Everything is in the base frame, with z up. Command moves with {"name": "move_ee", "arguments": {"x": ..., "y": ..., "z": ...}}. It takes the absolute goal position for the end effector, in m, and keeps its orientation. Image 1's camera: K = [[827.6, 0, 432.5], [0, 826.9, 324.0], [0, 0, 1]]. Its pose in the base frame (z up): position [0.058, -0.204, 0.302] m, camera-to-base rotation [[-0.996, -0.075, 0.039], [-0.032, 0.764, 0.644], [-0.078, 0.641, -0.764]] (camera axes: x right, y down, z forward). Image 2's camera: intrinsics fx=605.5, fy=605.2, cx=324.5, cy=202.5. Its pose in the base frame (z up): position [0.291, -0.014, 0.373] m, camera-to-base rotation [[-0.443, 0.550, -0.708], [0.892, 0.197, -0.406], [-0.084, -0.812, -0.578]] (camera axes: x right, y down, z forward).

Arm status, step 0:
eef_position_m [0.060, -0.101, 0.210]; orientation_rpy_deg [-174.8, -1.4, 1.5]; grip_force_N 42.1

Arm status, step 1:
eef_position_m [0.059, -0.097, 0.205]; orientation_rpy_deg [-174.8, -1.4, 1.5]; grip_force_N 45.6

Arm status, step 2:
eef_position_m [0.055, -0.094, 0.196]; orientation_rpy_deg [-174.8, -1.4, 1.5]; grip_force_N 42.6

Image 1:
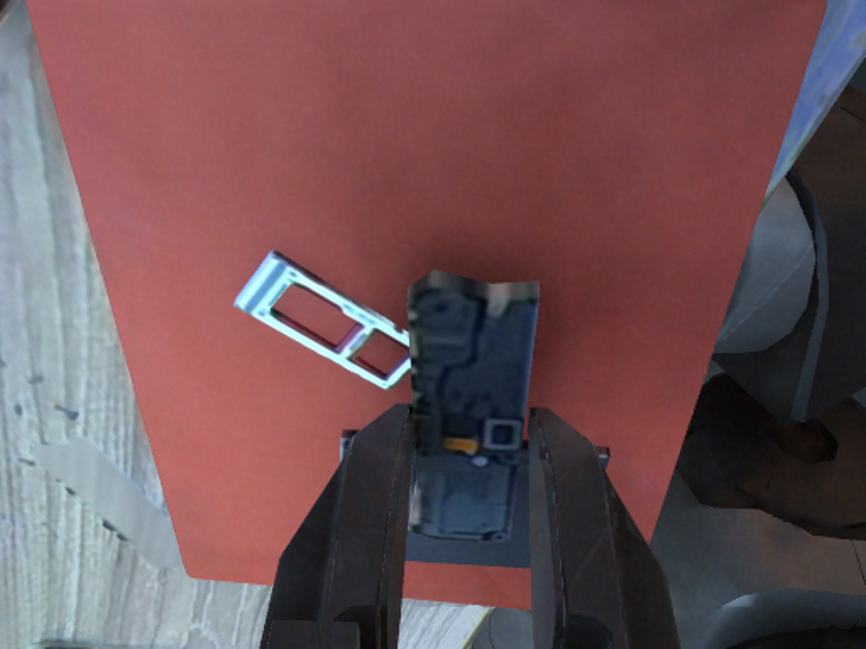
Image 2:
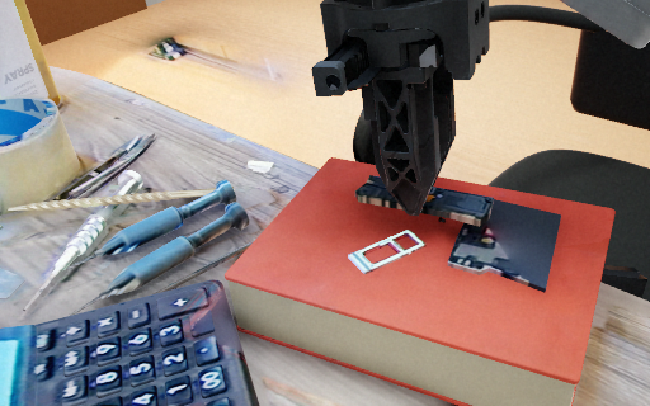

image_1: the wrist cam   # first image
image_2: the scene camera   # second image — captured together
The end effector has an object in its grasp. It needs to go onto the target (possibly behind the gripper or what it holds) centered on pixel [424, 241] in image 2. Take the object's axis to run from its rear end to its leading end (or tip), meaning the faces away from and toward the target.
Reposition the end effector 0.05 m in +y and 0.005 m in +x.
{"name": "move_ee", "arguments": {"x": 0.060, "y": -0.044, "z": 0.196}}
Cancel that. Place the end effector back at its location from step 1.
{"name": "move_ee", "arguments": {"x": 0.059, "y": -0.097, "z": 0.205}}
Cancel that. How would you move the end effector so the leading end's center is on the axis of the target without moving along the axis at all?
{"name": "move_ee", "arguments": {"x": 0.067, "y": -0.089, "z": 0.196}}
